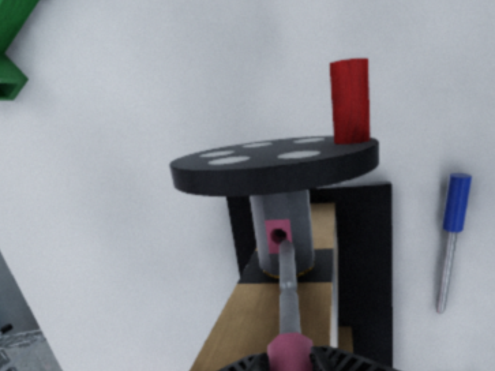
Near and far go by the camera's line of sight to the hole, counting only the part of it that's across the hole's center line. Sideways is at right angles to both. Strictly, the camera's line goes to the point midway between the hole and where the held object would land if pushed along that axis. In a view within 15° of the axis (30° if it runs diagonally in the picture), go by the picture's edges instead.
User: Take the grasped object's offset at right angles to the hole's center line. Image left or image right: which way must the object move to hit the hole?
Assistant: Image left
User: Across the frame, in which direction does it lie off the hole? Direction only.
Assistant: right
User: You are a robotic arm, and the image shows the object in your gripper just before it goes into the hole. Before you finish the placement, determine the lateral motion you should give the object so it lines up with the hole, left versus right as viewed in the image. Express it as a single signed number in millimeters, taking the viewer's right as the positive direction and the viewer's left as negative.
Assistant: -4 mm
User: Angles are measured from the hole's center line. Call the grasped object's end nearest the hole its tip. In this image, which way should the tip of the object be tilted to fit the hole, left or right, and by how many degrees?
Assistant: Right, 12 degrees
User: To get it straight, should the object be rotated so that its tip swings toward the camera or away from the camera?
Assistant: Away from the camera
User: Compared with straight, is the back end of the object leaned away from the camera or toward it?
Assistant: Away from the camera
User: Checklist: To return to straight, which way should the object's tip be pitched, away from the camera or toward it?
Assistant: The tip should be pitched 2° away from the camera.
